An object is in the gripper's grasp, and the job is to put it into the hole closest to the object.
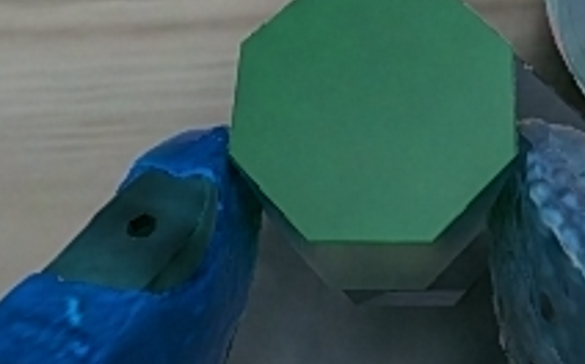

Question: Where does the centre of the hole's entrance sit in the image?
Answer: (402, 180)
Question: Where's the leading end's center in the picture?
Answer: (381, 178)
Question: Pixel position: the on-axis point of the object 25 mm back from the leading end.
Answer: (376, 108)
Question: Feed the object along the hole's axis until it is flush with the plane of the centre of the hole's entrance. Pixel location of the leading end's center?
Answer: (402, 178)
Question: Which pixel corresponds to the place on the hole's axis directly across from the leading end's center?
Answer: (381, 180)
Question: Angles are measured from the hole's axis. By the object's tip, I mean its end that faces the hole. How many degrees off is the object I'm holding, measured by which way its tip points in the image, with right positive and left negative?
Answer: -14°
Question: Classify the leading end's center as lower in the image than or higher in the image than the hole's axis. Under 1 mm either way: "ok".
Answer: ok
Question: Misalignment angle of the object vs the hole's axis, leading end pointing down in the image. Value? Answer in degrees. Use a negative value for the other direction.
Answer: 13
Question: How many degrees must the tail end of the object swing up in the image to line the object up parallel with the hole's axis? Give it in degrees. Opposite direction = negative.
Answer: -13
